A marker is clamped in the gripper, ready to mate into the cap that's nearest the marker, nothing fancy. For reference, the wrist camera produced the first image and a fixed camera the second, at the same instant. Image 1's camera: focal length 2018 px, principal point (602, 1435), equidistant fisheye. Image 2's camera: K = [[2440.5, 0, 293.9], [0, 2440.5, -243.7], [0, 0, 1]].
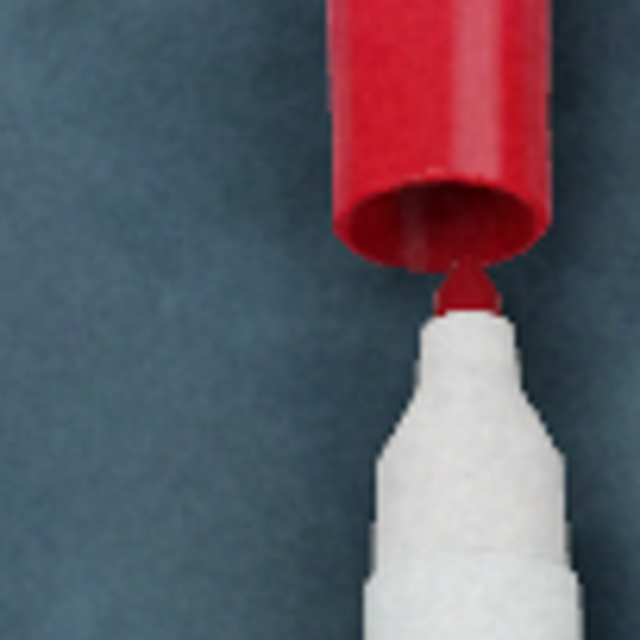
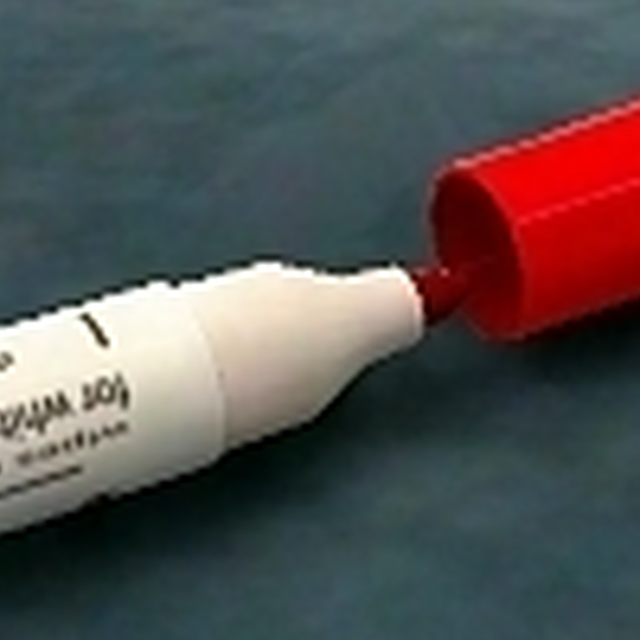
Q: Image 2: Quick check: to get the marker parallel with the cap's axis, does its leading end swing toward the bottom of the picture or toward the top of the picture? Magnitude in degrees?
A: 1° up
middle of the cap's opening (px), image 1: (441, 226)
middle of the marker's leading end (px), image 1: (467, 261)
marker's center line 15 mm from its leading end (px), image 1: (469, 442)
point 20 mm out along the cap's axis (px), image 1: (447, 471)
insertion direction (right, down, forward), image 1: [-0.04, -0.99, -0.10]
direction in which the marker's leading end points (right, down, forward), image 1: [-0.03, -1.00, -0.08]
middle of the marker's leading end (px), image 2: (465, 285)
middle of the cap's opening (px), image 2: (476, 253)
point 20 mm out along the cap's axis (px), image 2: (268, 323)
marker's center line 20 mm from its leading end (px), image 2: (253, 351)
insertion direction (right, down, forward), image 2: [0.87, -0.19, 0.45]
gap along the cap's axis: 2 mm
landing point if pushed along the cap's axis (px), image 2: (488, 278)
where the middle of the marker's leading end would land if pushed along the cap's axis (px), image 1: (466, 235)

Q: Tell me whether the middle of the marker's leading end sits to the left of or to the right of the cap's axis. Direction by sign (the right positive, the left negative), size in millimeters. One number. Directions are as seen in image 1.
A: 2

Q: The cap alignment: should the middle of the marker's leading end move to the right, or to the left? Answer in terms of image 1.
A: left
